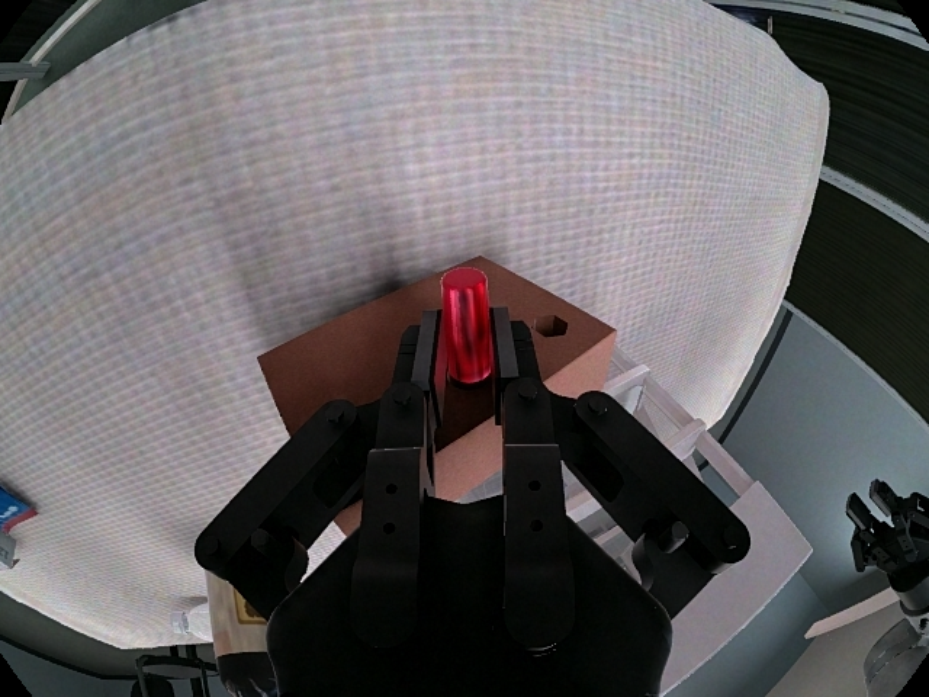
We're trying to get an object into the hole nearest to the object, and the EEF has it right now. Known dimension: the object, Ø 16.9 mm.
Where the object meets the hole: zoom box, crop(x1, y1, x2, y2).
crop(430, 270, 590, 430)
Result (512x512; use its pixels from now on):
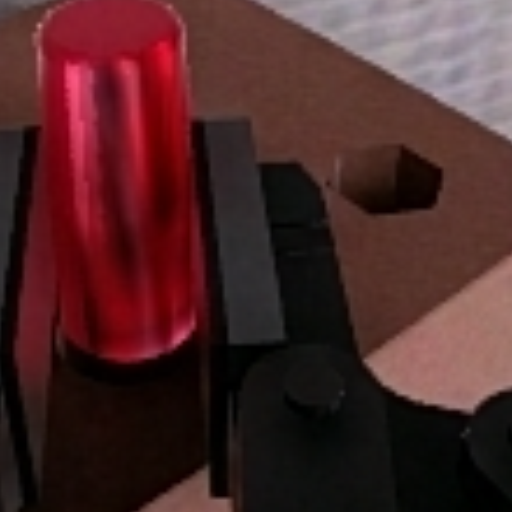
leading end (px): [129, 312]
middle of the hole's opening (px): [128, 331]
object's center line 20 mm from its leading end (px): [120, 184]
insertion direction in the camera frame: [0.07, 0.76, 0.65]
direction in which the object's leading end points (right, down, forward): [0.06, 0.75, 0.65]
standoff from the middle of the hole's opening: 1.2 mm
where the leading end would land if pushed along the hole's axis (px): [130, 319]

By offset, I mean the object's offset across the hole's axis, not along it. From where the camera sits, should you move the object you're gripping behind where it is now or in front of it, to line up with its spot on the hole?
In front

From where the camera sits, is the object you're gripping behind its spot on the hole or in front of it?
Behind
